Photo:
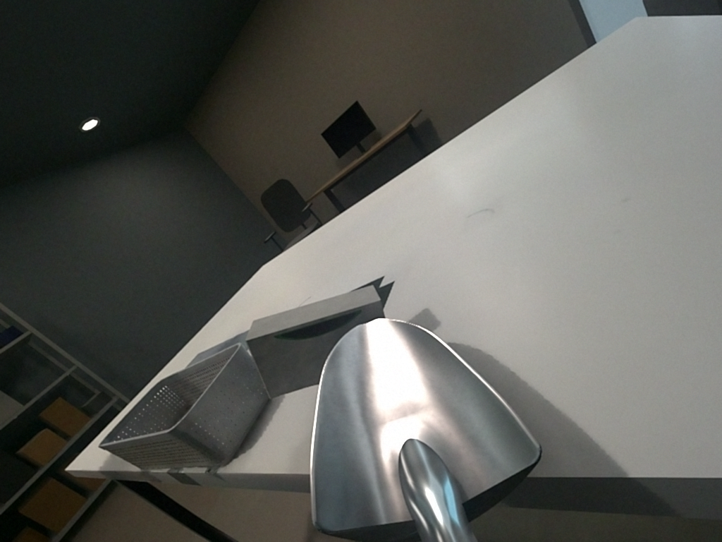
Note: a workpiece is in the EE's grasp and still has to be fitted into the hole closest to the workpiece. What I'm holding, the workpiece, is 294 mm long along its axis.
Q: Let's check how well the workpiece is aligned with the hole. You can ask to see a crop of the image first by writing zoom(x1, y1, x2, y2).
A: zoom(180, 142, 580, 542)
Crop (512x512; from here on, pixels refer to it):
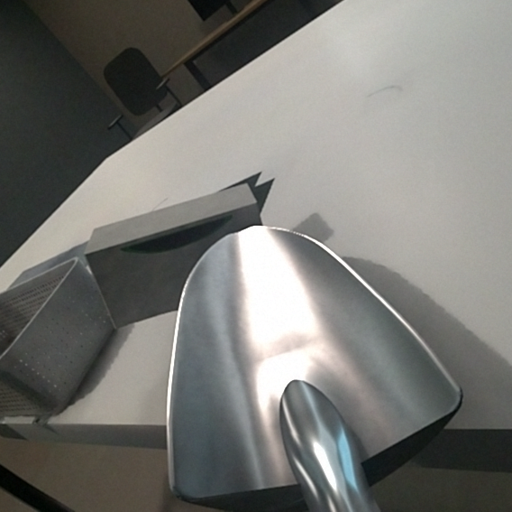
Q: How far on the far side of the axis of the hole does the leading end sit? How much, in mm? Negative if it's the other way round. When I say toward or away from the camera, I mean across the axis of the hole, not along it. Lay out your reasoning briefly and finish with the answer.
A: Leading end at (240, 231), hole at (179, 239)
Gap along the axis ≈ 13.6 mm
Pushed straight in, it lands at (236, 220)
Its miss has a component of 6.9 px to the near side
Scale that way ≈ 1.63 px/mm
Offset = 6.9 / 1.63 = 4.2 mm
Final answer: -4.2
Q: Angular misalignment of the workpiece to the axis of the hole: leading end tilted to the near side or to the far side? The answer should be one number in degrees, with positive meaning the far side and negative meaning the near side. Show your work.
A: If it were straight, the workpiece would be seen about 27° from end-on
It's seen about 28° from end-on
Its back end leans 28 - 27 = 1° to the far side, so its leading end points to the near side
Final answer: -1
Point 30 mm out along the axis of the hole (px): (180, 266)
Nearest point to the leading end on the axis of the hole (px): (179, 250)
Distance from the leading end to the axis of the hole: 33.8 mm
